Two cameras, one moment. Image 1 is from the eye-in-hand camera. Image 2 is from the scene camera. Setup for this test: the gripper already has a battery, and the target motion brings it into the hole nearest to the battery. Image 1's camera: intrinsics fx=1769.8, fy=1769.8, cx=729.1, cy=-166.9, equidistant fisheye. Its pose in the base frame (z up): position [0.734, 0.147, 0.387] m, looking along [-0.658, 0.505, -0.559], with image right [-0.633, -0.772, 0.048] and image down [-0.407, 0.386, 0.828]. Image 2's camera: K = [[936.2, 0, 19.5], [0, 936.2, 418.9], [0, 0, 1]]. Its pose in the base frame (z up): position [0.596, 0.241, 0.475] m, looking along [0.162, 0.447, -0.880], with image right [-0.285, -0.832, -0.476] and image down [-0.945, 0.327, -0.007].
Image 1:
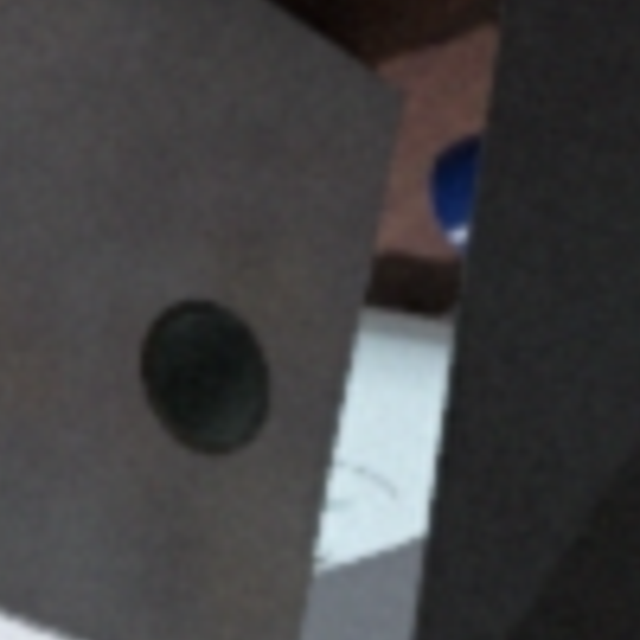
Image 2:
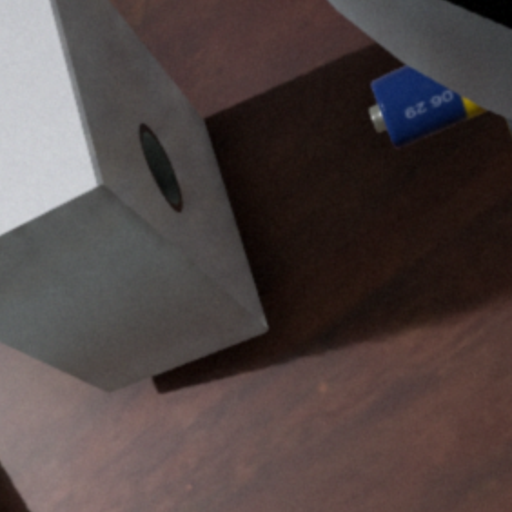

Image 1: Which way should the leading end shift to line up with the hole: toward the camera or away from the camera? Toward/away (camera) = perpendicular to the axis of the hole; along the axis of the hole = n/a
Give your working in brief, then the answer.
Image 1: leading end at [461, 208], hole at [207, 376]
Image 2: leading end at [372, 121], hole at [161, 168]
Let g be the gap along the axis, d the offset away from image 1's camera, and s the offset downward in image 1
s ≈ -6.5 mm
In image 1 it looks 23.6 mm out along the axis: 0.61 g + 0.8 d + 0.03 s = 23.6
In image 2 it looks 29.4 mm out along the axis: 0.97 g + 0.03 d - 0.22 s = 29.4
Solving: g = 28.6 mm, d = 7.9 mm
Final answer: toward

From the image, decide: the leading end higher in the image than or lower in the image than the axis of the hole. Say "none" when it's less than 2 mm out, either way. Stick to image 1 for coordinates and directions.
higher

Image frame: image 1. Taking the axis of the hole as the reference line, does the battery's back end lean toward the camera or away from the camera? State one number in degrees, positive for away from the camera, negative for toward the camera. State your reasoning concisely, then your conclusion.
Leading end at [461, 208]
10 mm back along its center line: [551, 172]
If it were straight, that would be at [550, 174]
The difference has a component of 1.5 px away from the camera
At about 8.37 px/mm, that's 1.5 / 8.37 = 0.2 mm
Its back end leans asin(0.2 / 10) = 1° that way, so its leading end points toward the camera
Final answer: 1
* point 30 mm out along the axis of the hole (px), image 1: [434, 305]
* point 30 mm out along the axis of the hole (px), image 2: [363, 67]
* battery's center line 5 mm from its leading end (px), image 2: [408, 105]
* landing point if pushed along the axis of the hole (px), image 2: [190, 206]
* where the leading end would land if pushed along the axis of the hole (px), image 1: [250, 285]
